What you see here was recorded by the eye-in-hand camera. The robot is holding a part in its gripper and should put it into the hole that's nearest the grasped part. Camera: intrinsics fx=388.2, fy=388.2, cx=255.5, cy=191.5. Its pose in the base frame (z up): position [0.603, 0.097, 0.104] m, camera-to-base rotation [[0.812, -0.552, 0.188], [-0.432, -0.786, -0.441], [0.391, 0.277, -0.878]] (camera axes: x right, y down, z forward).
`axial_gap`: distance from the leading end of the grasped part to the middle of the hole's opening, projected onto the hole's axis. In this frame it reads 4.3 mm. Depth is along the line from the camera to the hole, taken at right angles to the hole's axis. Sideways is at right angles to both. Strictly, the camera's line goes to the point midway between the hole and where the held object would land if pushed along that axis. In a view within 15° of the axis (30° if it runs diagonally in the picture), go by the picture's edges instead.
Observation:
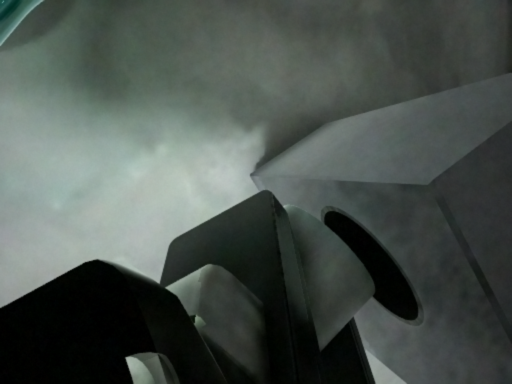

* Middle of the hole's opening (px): (366, 264)
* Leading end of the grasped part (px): (326, 249)
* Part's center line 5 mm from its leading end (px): (308, 268)
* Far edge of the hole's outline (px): (351, 273)
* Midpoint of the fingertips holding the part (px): (260, 276)
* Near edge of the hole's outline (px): (387, 253)
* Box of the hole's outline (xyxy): [324, 211, 418, 320]
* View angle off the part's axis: 75.2 degrees
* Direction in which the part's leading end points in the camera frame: [0.72, -0.65, 0.23]
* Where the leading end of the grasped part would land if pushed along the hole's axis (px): (344, 236)
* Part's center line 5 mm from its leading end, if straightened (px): (305, 265)
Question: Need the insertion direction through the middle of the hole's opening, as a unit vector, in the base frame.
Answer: [1.00, 0.00, 0.00]
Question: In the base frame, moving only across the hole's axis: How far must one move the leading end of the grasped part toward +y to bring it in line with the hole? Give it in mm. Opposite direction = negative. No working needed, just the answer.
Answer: -5
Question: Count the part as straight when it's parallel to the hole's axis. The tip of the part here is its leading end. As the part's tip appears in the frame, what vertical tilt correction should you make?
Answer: Tip tilted down
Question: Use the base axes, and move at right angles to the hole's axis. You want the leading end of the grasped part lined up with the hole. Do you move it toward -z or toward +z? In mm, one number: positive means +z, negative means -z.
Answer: 4
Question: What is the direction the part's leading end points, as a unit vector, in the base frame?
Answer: [0.99, 0.10, -0.10]
